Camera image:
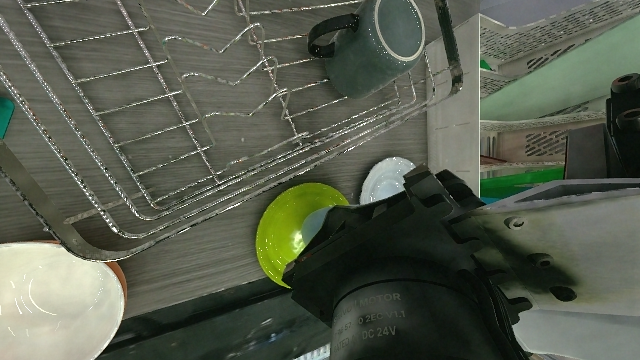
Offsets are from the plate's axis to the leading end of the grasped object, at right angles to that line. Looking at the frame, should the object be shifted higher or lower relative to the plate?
Lower

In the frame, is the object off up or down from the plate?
up

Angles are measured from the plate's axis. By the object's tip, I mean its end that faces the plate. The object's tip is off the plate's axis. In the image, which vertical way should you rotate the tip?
Up

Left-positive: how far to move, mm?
8 mm

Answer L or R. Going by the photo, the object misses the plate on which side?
R
